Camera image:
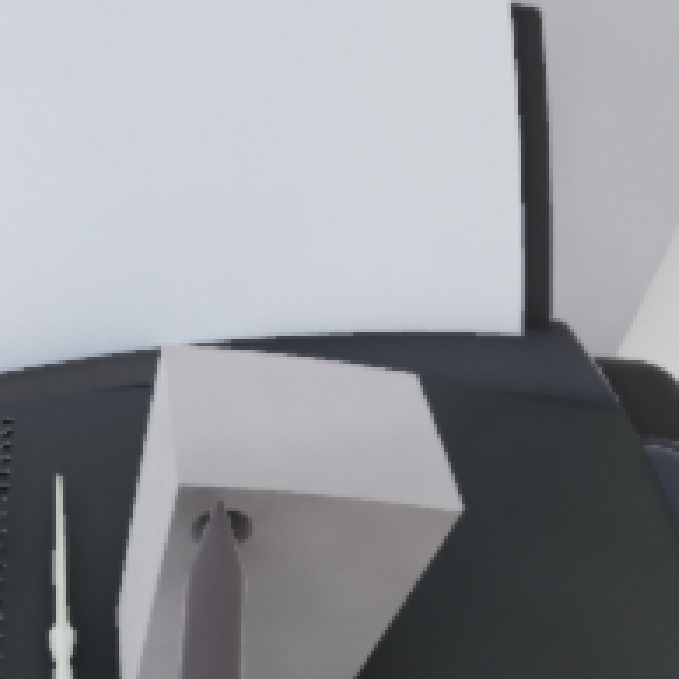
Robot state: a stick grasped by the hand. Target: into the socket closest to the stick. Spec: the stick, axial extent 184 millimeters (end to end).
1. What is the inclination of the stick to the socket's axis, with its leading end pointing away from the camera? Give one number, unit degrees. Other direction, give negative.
1
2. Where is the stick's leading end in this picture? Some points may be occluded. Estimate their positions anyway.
(220, 500)
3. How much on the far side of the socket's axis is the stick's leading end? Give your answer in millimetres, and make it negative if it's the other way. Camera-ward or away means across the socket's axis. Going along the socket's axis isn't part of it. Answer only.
-8.7
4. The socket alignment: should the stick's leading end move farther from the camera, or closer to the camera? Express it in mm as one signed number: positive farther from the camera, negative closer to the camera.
8.7
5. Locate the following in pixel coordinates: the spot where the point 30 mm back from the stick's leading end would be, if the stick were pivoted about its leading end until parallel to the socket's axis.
(243, 672)
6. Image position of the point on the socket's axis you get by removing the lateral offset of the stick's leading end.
(223, 537)
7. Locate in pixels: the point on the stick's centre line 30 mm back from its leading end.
(210, 671)
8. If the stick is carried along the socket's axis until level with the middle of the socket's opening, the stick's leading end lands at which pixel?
(219, 492)
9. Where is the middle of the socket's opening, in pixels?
(222, 529)
